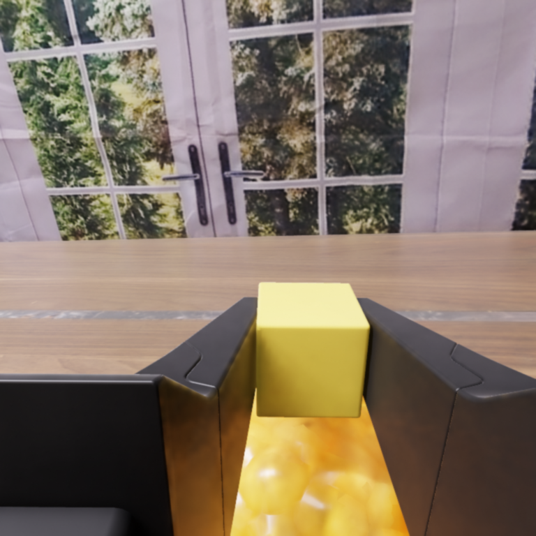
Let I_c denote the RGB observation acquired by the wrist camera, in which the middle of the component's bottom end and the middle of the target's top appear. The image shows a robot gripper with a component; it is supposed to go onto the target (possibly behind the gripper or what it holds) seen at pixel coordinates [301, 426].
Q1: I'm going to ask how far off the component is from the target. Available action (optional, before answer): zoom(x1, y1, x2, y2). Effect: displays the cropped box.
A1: zoom(140, 246, 430, 536)
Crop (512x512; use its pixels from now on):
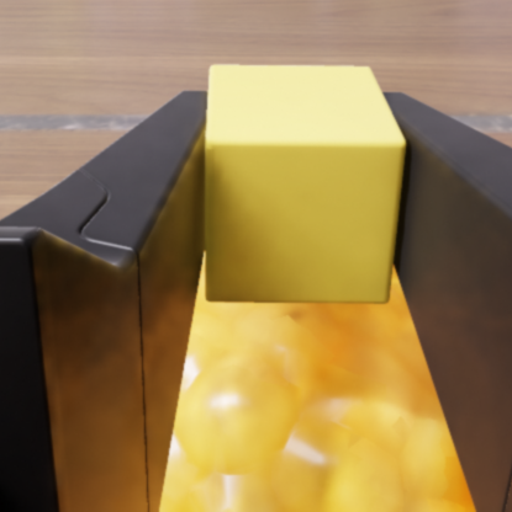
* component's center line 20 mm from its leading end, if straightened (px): (284, 129)

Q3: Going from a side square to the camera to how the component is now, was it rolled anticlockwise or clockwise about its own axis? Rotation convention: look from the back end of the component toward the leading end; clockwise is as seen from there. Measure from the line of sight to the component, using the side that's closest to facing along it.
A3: anticlockwise
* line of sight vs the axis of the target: 48°
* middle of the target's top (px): (285, 318)
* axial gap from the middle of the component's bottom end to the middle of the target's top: 16 mm
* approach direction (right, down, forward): [0.07, 0.93, 0.36]
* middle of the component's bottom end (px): (290, 248)
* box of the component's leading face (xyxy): [204, 201, 390, 306]

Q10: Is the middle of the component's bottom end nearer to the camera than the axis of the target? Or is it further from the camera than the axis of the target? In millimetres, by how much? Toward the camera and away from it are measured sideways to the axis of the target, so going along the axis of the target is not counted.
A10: nearer, 4 mm

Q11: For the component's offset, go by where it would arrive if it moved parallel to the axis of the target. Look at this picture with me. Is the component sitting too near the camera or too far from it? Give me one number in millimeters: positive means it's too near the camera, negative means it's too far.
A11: +4 mm
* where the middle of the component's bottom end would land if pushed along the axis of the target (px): (294, 334)
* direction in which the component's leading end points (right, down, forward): [-0.01, 0.94, 0.35]

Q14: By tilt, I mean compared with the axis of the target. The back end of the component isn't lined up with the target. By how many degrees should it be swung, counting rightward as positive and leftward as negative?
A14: -5°

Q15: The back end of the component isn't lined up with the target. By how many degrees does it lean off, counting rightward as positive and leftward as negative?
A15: +5°
